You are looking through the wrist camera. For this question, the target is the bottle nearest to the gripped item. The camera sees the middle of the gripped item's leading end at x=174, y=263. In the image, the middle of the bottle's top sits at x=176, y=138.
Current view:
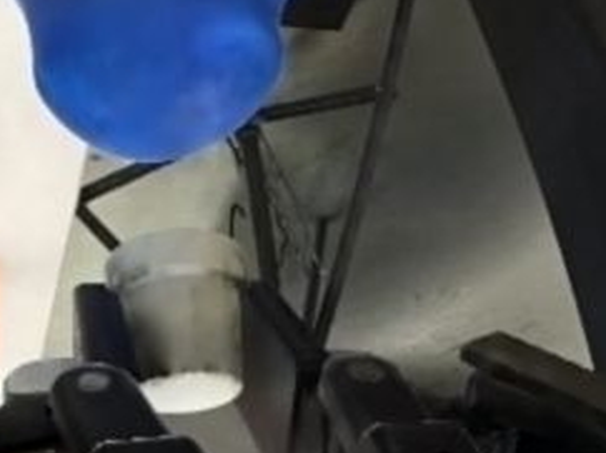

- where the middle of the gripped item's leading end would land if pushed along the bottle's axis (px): x=160, y=124
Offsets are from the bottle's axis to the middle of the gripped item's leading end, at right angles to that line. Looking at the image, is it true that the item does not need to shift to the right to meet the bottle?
No
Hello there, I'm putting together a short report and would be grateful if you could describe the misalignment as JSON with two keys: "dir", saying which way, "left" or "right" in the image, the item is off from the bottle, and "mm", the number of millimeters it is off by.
{"dir": "left", "mm": 2.9}
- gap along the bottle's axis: 30.9 mm
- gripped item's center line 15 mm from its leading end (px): x=181, y=340
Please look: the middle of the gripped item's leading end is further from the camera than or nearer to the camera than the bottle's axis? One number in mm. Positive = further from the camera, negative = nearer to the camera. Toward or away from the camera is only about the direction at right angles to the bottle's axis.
-5.3
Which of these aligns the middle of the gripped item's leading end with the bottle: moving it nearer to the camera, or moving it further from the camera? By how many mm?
5.3 mm further
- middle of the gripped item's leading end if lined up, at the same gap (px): x=191, y=275
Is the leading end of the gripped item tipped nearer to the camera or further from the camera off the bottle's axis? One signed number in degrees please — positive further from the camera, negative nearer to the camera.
-1
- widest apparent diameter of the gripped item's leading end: 142 px
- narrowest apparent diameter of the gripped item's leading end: 67 px
